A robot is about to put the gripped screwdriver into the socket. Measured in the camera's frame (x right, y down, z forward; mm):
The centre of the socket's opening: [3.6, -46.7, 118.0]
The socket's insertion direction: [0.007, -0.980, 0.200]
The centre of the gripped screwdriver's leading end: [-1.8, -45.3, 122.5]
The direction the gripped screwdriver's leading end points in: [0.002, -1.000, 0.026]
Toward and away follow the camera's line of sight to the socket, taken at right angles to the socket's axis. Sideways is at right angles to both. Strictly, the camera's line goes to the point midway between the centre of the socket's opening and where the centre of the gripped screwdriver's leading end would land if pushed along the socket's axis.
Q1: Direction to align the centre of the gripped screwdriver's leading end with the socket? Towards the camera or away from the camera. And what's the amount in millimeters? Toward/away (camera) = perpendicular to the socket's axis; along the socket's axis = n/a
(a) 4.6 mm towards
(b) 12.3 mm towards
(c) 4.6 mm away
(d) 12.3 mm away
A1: a
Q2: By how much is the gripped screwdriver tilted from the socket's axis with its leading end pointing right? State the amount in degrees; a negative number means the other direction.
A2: 0
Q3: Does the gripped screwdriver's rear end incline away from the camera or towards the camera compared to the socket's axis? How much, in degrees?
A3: 10 degrees away
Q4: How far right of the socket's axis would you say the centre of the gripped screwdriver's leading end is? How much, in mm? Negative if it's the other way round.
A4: -5.4
